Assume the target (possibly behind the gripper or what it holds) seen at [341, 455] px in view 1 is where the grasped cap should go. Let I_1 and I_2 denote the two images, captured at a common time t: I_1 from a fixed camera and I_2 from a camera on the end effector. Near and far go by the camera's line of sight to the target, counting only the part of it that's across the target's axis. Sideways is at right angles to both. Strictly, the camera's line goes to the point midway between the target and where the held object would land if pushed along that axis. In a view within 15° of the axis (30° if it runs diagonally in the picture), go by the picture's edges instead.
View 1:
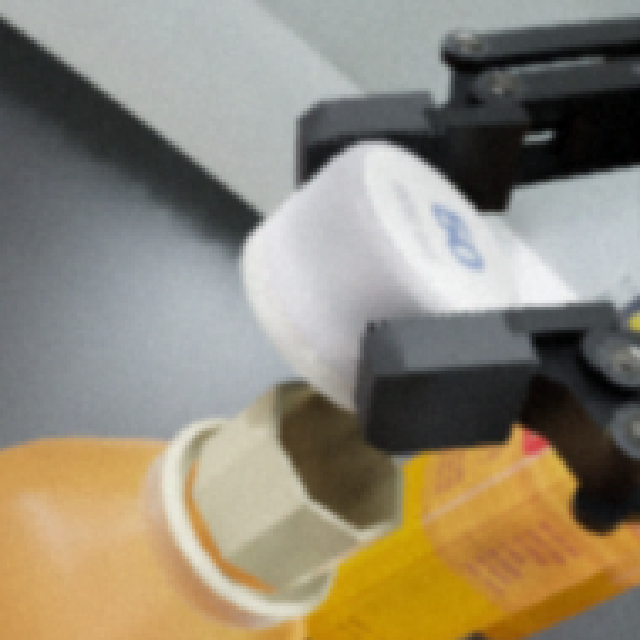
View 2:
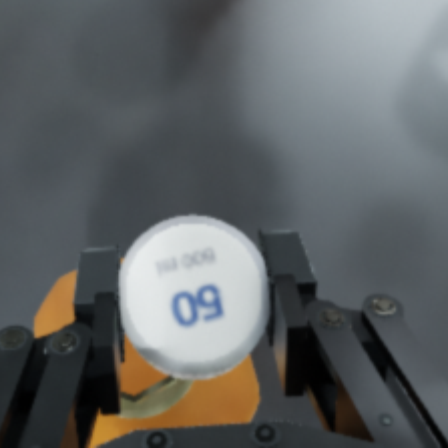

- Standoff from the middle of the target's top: 9.4 mm
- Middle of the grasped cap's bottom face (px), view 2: (193, 304)
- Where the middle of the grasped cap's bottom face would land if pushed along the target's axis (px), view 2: (193, 309)
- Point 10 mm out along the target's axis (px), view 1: (392, 420)
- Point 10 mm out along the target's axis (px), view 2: (126, 337)
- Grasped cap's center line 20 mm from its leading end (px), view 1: (439, 234)
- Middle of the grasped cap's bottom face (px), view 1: (334, 318)
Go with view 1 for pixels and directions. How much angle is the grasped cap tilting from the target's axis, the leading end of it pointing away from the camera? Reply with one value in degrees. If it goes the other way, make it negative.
0
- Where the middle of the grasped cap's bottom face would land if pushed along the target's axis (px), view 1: (289, 353)
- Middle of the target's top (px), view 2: (130, 341)
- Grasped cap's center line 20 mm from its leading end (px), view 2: (193, 290)
